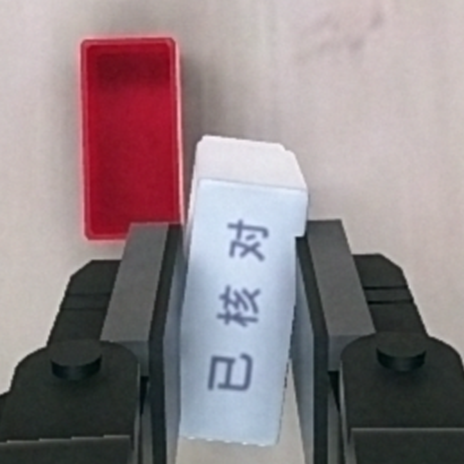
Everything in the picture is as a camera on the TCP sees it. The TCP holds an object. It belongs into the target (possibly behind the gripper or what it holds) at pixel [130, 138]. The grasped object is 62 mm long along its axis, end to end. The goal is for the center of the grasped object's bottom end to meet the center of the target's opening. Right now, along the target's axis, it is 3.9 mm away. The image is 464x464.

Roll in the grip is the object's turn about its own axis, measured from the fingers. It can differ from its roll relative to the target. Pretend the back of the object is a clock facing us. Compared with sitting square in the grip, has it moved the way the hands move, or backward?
It has moved the way the hands move, 8°.
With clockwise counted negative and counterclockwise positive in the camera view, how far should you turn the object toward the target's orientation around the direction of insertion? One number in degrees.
+9°
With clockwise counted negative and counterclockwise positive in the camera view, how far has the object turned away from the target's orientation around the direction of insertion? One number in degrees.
-9°
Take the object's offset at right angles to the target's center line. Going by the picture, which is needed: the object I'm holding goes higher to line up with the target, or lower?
higher
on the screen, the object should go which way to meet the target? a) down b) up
b
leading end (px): (231, 233)
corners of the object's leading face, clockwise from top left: (202, 134), (284, 144), (260, 332), (178, 323)
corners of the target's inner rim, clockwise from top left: (85, 44), (170, 41), (175, 232), (89, 235)
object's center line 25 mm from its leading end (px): (233, 259)
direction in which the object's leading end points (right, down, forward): [-0.06, -0.03, 1.00]
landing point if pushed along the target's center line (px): (231, 232)
